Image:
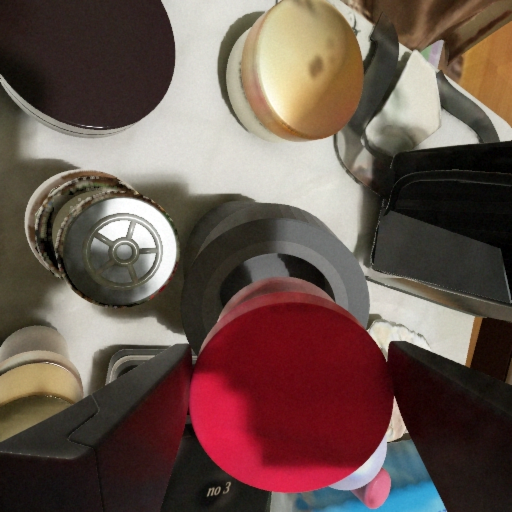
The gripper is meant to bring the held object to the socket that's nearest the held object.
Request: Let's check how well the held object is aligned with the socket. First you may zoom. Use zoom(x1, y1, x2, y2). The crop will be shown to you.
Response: zoom(80, 190, 390, 500)
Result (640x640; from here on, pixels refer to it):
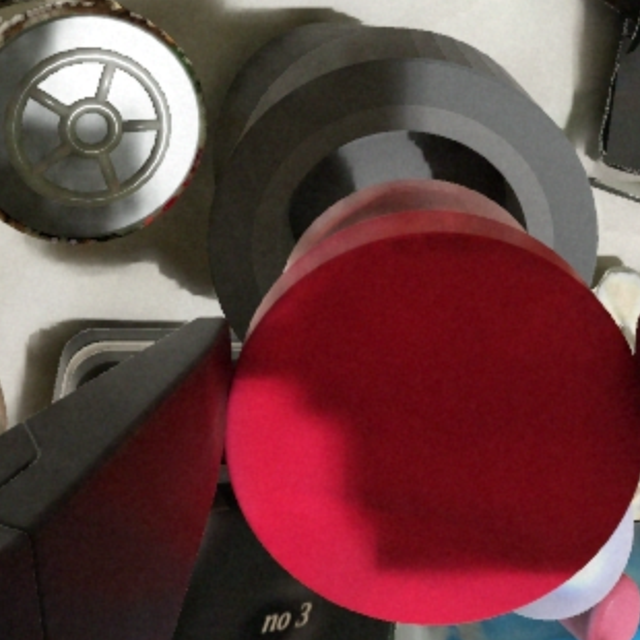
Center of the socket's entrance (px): (402, 251)
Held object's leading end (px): (414, 308)
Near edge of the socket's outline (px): (386, 131)
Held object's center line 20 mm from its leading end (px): (422, 357)
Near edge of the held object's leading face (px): (396, 177)
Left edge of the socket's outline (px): (278, 267)
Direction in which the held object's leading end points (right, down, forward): [0.00, -0.17, 0.99]
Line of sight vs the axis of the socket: 24.4°
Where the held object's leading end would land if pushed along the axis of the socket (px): (406, 252)
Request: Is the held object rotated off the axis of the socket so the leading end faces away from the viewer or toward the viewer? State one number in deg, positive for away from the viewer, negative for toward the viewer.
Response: 6.1
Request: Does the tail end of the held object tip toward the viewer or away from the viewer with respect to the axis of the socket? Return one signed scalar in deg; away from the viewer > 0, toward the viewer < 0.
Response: -6.1
